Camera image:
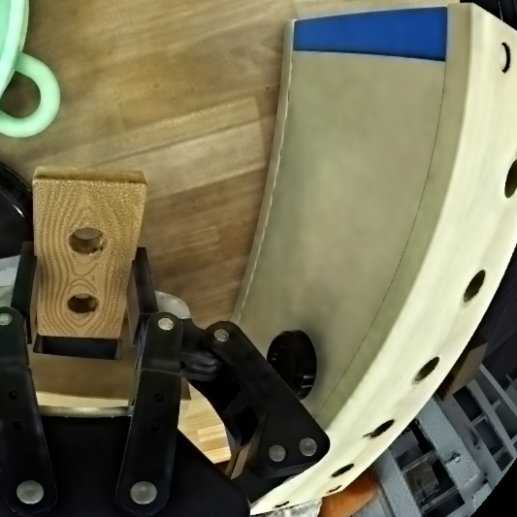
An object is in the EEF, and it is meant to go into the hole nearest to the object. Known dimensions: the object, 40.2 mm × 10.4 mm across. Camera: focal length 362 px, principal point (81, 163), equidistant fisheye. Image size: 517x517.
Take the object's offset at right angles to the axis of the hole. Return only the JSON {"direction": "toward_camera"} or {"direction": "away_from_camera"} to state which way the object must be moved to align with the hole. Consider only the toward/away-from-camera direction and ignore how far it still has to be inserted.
{"direction": "away_from_camera"}
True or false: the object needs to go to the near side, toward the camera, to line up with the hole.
False
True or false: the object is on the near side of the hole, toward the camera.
True
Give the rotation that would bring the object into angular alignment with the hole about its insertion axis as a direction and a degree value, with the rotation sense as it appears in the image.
clockwise 5 deg
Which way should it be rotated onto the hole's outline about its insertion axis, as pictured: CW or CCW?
CW
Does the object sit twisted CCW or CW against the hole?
It sits twisted 5° CCW.
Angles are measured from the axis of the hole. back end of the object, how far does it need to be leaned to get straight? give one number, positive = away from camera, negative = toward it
+10°
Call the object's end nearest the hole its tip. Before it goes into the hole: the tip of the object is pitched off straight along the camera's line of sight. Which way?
Away from the lens
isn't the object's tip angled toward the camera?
no
